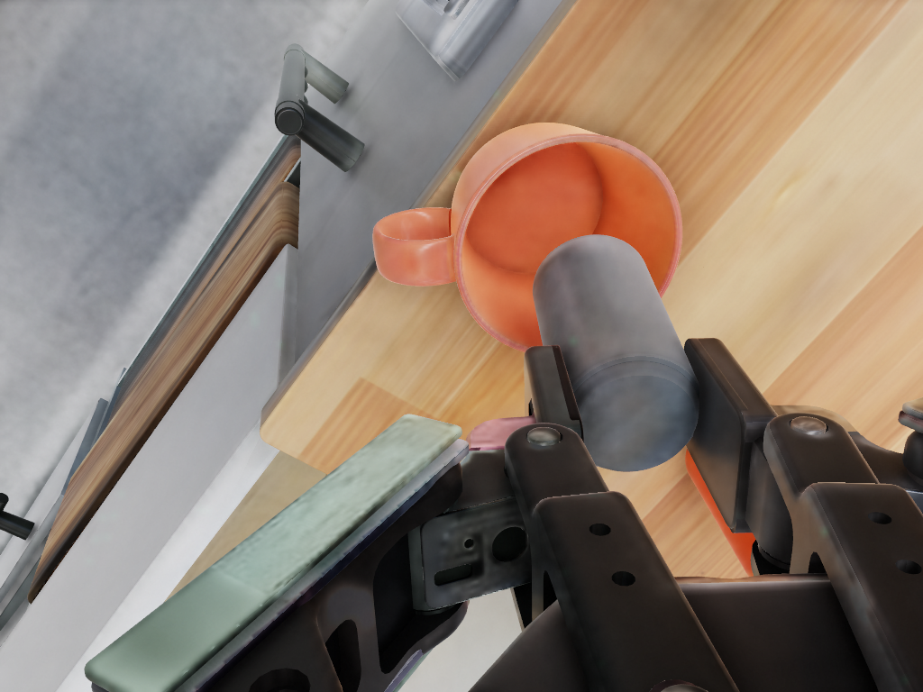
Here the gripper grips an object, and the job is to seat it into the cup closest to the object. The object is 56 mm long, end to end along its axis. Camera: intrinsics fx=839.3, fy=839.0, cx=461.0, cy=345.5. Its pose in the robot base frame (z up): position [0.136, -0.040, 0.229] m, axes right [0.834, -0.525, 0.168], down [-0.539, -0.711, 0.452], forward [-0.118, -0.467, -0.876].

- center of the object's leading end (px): (590, 286)
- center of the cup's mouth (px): (570, 252)
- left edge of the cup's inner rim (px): (461, 259)
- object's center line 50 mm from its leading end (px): (629, 409)
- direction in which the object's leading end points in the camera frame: [-0.02, -0.53, 0.84]
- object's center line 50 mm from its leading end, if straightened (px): (669, 388)
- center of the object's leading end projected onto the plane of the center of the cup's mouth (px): (581, 275)
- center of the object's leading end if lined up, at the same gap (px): (579, 263)
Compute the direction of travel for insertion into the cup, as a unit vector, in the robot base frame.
[0.00, 0.00, -1.00]
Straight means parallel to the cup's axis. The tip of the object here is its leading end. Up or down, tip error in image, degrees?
Up 5°
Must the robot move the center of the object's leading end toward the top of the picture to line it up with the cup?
yes
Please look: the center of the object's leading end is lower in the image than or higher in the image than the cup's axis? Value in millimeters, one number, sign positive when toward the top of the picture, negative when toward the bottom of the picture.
-6
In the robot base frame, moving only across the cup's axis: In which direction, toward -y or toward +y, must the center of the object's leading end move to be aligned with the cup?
+y
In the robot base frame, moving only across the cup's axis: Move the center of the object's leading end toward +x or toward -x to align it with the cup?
+x
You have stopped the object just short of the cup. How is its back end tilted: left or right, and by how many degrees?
Left, 8°
